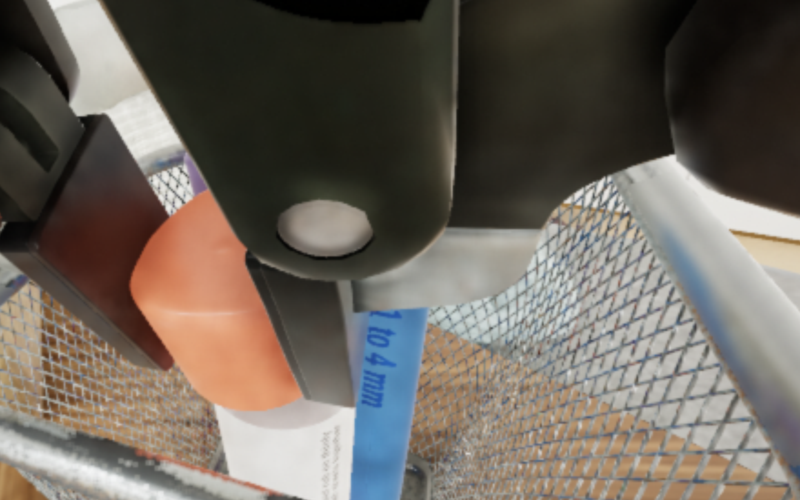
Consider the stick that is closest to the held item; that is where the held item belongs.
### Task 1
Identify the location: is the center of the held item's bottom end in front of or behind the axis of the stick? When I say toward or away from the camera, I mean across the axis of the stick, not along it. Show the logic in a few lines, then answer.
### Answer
Lower end at [254, 339], stick at [279, 371]
Gap along the axis ≈ 7.4 mm
Pushed straight on, it lands at [257, 368]
Its miss has a component of 4.8 px away from the viewer
Scale that way ≈ 3.83 px/mm
Offset = 4.8 / 3.83 = 1.3 mm
Final answer: behind

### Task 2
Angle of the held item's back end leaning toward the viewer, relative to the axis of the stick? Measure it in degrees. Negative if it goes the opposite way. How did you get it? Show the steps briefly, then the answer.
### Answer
If it were straight, the held item would be seen about 49° from end-on
It's seen about 34° from end-on
Its back end leans 49 - 34 = 15° toward the viewer, so its lower end points away from the viewer
Final answer: 15

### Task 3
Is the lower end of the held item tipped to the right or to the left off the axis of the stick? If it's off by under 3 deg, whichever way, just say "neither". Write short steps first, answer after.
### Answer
Lower end at [254, 339]
20 mm back along its center line: [228, 265]
If it were straight, that would be at [241, 240]
The difference has a component of 14.5 px to the left
At about 6.81 px/mm, that's 14.5 / 6.81 = 2.1 mm
Its back end leans asin(2.1 / 20) = 6° that way, so its lower end points to the right
Final answer: right

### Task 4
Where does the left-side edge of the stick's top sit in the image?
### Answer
[208, 376]

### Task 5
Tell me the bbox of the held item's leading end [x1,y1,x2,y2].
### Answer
[180, 278, 337, 412]

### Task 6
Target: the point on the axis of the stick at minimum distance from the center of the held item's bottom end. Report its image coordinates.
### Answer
[277, 341]

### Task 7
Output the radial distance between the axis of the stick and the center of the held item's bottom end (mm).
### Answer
4.2 mm
